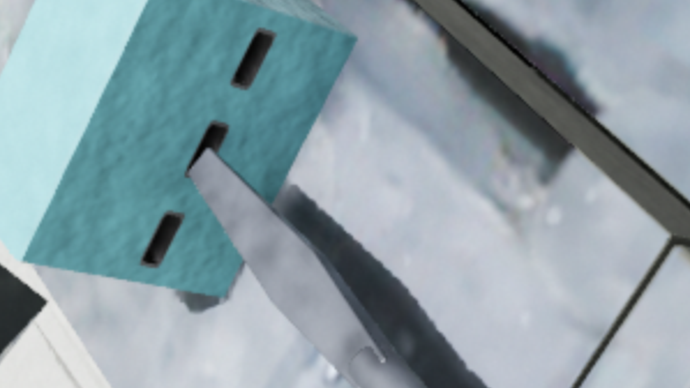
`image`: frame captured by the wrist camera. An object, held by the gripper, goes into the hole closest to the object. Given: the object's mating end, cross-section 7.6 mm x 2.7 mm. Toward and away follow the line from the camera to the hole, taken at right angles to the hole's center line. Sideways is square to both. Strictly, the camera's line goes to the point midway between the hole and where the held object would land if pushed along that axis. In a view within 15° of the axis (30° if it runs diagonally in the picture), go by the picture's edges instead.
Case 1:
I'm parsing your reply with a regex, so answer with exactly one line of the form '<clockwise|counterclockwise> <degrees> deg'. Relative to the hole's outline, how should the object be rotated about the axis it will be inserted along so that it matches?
counterclockwise 13 deg

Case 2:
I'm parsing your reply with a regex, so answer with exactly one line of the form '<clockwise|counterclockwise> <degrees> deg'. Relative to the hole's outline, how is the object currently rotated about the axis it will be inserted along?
clockwise 13 deg

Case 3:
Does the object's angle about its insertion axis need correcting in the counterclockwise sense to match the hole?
Yes.

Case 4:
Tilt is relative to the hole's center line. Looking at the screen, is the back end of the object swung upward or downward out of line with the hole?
downward

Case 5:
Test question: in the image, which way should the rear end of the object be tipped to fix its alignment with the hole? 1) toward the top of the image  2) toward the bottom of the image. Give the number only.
1

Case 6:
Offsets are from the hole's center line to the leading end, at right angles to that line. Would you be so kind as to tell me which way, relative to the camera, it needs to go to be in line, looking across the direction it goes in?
Away from the camera

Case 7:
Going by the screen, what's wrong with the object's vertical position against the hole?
It's low

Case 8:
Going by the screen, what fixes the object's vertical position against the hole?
Bring it higher
